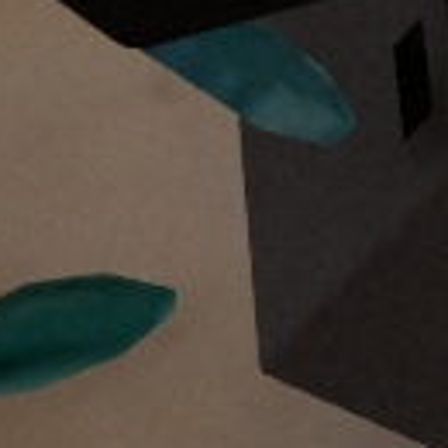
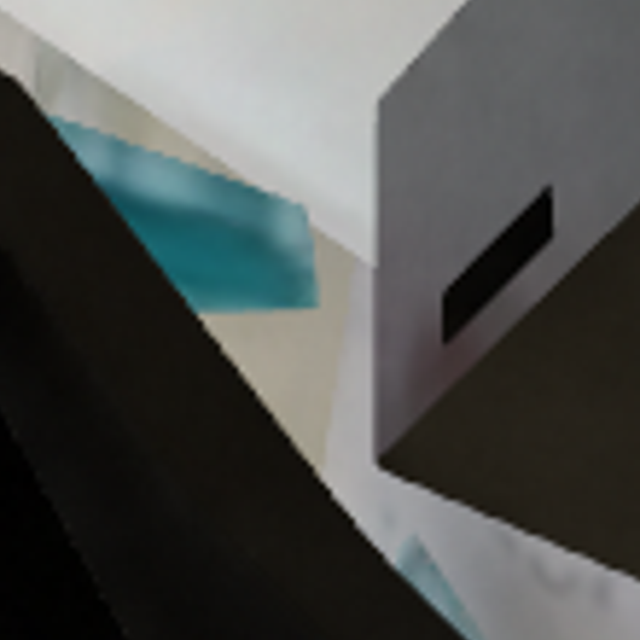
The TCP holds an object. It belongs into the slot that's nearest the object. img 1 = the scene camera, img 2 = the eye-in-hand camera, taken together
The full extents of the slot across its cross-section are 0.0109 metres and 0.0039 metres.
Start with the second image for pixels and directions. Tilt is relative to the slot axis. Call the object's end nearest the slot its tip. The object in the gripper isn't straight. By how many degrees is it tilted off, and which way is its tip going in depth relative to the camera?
6.7°, tip away from the camera

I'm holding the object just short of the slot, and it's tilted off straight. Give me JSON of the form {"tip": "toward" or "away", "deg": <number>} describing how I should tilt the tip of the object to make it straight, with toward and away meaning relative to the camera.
{"tip": "toward", "deg": 6.7}

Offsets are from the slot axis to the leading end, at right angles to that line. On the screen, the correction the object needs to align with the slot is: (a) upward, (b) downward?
(a) upward

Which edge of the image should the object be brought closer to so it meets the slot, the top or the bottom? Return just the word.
top

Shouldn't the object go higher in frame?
Yes

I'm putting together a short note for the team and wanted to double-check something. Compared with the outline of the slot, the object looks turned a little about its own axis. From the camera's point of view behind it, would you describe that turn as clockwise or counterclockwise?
Counterclockwise

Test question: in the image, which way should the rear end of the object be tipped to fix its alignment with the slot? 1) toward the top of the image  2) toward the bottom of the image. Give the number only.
1

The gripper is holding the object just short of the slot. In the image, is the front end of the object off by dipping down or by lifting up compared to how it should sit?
up

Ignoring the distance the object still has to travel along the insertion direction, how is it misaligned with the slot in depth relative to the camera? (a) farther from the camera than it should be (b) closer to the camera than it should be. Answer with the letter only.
a
